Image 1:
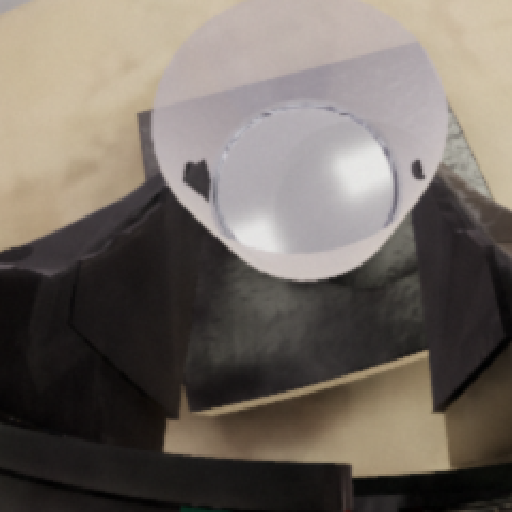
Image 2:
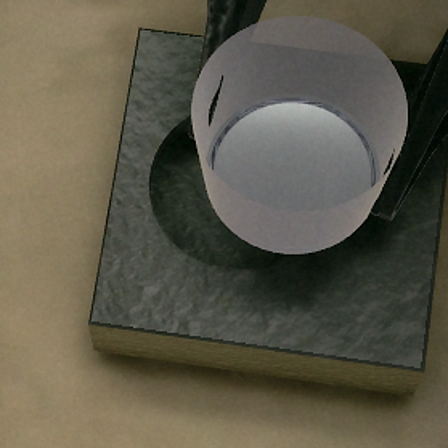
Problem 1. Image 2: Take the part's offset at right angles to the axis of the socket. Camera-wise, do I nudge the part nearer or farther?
farther

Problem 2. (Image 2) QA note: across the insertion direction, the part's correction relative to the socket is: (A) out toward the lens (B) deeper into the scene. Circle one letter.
B

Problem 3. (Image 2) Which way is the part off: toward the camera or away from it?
Toward the camera, 1.8 mm.

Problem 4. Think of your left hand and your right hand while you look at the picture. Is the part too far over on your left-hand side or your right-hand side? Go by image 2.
It's too far over on the right-hand side.

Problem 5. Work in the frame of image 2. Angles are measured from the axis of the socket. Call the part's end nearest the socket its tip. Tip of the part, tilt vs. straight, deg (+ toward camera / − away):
3°

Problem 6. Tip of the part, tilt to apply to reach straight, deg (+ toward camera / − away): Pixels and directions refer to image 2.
-3°
